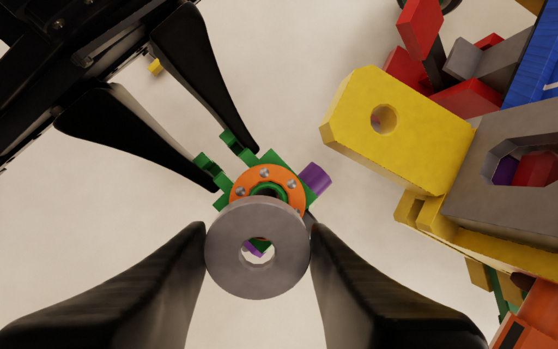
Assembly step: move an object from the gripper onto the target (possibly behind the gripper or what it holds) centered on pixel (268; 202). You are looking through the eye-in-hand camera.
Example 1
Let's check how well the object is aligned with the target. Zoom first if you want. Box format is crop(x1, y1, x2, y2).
crop(80, 90, 320, 330)
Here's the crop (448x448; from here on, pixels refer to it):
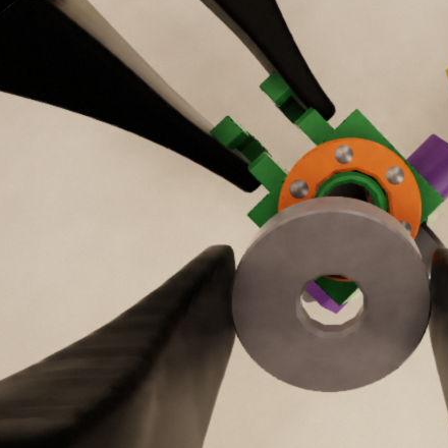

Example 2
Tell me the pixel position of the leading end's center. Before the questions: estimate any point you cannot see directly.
(333, 284)

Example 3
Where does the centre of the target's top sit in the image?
(352, 209)

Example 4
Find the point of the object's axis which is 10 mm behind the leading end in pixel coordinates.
(332, 304)

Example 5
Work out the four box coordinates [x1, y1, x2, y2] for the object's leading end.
[239, 196, 424, 365]

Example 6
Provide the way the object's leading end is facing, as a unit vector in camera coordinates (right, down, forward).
[-0.06, -0.21, 0.98]

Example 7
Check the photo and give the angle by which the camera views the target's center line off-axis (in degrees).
8 degrees

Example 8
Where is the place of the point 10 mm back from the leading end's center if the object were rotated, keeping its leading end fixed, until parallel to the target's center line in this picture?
(335, 295)

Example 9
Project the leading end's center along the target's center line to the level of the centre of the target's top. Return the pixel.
(331, 275)

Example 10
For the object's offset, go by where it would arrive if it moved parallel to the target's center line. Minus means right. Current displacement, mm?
5.6 mm

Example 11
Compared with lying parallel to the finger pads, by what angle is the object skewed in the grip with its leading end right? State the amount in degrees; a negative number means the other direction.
0

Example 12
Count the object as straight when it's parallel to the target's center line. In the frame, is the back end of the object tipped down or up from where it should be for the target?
down

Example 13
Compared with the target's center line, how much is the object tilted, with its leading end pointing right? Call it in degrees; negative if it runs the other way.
4

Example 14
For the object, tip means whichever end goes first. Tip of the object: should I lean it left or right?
Left.

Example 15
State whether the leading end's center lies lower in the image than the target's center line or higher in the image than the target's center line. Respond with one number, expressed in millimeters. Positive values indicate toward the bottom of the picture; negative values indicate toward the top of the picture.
18.0

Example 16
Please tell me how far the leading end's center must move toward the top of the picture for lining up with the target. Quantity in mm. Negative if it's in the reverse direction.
18.0
